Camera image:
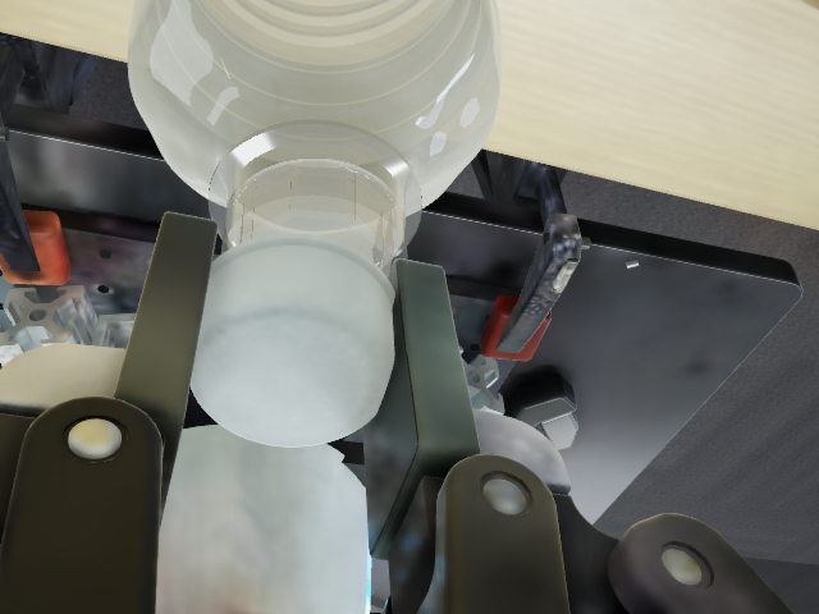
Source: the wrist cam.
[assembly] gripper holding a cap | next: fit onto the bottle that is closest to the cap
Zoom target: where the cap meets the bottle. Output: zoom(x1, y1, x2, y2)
zoom(90, 220, 410, 540)
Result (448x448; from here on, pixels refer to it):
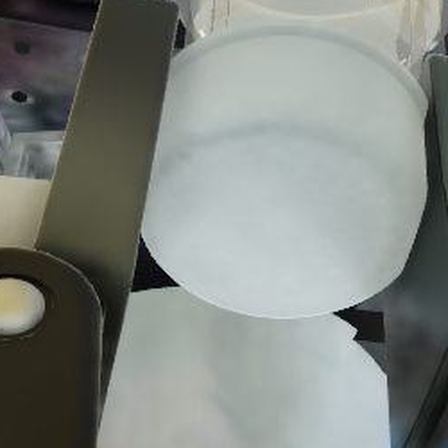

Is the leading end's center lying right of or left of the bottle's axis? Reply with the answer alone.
Left

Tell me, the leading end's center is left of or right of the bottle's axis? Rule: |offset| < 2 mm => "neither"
Left

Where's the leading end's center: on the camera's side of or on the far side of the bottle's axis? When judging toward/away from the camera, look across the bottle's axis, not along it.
Far side

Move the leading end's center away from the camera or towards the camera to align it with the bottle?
Towards

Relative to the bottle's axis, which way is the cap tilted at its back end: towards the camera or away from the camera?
Towards

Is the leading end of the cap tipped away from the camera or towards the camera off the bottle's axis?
Away
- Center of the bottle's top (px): (315, 65)
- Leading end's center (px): (288, 140)
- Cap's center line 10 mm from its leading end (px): (285, 208)
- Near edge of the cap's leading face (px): (291, 16)
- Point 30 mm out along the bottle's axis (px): (309, 335)
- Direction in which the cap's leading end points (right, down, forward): [-0.07, -0.61, 0.79]
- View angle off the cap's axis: 39°
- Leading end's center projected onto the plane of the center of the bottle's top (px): (289, 110)
